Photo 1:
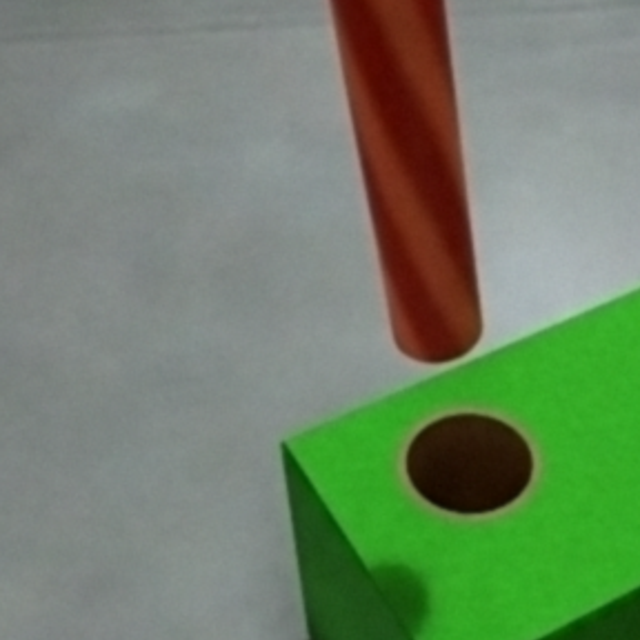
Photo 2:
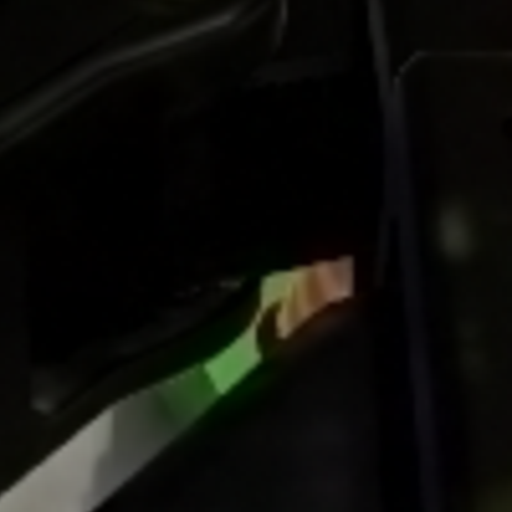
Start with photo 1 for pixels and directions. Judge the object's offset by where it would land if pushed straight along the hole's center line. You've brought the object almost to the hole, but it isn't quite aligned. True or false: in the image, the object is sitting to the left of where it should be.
True

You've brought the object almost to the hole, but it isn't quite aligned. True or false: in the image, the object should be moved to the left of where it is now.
False

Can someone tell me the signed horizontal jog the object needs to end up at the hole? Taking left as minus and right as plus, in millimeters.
+3.5 mm

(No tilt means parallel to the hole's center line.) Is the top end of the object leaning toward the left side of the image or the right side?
Left side

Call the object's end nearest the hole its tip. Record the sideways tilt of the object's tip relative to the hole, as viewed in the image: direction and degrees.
Right, 7°

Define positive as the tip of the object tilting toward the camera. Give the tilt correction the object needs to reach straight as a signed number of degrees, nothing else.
-3

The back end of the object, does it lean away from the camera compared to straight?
Yes

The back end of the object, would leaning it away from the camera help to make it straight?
No

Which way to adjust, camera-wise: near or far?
Far.
